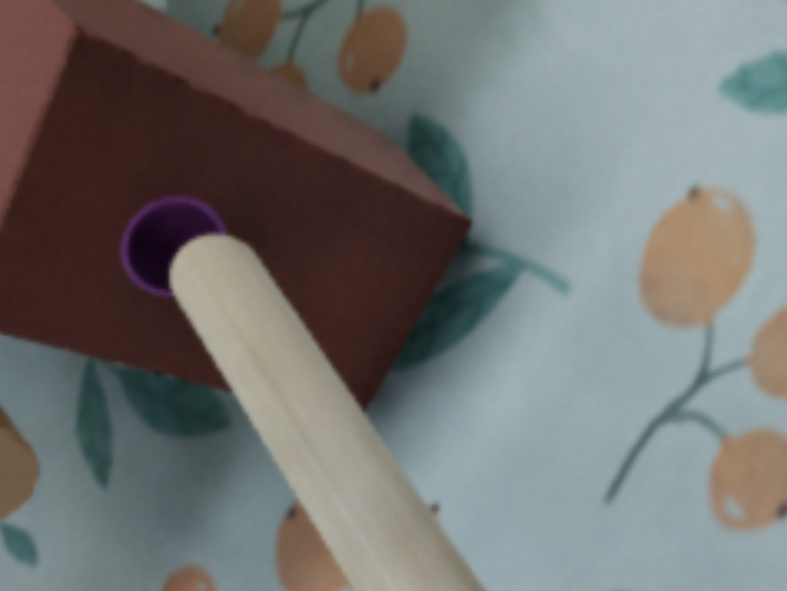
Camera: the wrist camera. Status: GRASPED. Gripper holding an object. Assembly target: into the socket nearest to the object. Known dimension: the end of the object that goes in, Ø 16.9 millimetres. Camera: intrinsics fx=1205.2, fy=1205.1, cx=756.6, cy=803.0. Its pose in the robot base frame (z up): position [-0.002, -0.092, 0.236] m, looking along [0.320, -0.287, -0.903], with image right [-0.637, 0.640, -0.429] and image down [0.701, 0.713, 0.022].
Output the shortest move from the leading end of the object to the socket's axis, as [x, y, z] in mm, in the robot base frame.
[4.6, 0.0, -4.8]
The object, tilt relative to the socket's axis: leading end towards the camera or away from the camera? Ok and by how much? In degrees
Away, 9°
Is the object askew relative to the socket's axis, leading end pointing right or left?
Right
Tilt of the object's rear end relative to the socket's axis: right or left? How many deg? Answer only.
Left, 5°
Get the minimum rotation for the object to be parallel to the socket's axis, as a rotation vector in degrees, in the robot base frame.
[-11, 0, 1]
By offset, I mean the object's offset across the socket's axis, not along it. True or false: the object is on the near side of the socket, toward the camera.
True
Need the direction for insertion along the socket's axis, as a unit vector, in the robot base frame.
[0.00, -1.00, 0.00]
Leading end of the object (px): [216, 275]
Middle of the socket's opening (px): [175, 248]
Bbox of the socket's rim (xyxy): [127, 202, 221, 290]
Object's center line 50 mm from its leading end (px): [315, 428]
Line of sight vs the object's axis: 32°
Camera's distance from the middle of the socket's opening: 28.8 cm
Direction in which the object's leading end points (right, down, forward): [-0.54, -0.72, 0.44]
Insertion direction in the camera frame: [-0.64, -0.71, 0.29]
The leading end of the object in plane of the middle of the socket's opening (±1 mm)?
No
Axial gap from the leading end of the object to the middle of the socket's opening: 19 mm
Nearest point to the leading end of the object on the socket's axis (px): [225, 305]
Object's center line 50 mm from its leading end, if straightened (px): [360, 441]
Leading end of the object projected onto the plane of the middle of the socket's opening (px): [165, 218]
